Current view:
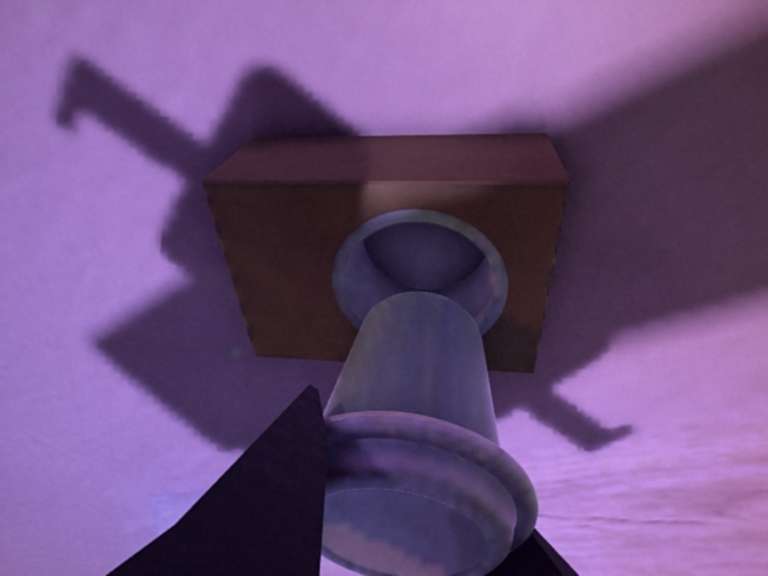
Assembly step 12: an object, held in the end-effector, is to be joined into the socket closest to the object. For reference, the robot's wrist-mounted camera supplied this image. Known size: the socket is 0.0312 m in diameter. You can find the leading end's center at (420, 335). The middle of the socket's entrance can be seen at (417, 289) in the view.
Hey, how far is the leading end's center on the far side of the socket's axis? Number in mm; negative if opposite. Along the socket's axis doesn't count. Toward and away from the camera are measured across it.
9
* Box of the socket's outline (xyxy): [344, 221, 495, 345]
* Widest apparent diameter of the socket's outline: 152 px
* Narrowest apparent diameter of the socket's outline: 123 px
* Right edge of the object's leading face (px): (479, 343)
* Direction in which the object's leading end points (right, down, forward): [0.15, -0.59, 0.80]
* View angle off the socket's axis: 36°
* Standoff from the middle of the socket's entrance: 4 mm
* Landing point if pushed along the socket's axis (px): (422, 322)
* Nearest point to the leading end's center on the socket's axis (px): (415, 301)
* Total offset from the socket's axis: 9 mm
